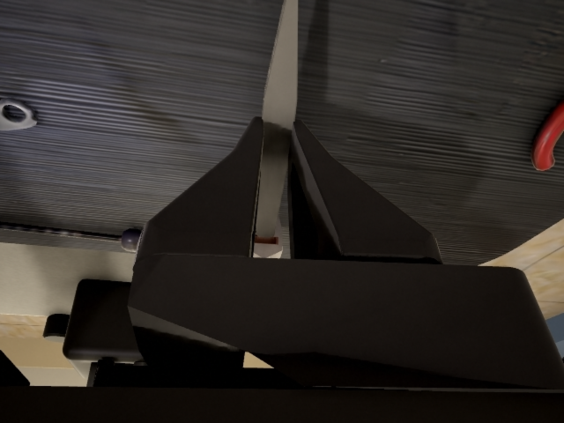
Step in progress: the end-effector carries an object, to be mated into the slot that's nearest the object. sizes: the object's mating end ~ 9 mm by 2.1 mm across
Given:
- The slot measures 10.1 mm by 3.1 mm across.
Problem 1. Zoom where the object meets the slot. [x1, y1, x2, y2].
[210, 170, 310, 270]
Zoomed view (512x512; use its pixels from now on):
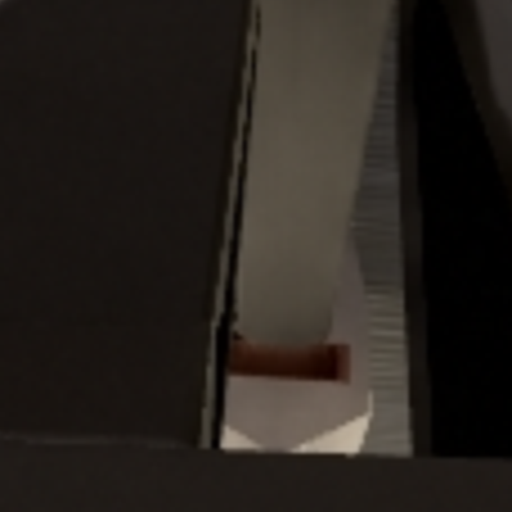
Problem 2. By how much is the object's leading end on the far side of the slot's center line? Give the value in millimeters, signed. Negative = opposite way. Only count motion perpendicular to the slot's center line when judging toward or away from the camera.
+1.7
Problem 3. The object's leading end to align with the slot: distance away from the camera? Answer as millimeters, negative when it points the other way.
-1.7
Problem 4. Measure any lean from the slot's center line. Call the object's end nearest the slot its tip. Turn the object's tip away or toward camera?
away
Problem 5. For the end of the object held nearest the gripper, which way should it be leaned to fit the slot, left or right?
right
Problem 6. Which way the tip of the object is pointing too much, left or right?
It points too much to the right.
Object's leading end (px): [281, 337]
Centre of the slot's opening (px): [279, 359]
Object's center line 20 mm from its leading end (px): [297, 182]
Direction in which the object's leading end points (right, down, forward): [-0.09, 0.63, 0.77]
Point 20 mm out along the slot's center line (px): [311, 242]
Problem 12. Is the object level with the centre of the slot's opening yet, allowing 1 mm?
Yes
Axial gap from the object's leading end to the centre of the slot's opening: 0.6 mm
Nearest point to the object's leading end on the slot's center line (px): [280, 355]
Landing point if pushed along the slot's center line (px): [280, 341]
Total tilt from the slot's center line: 10°
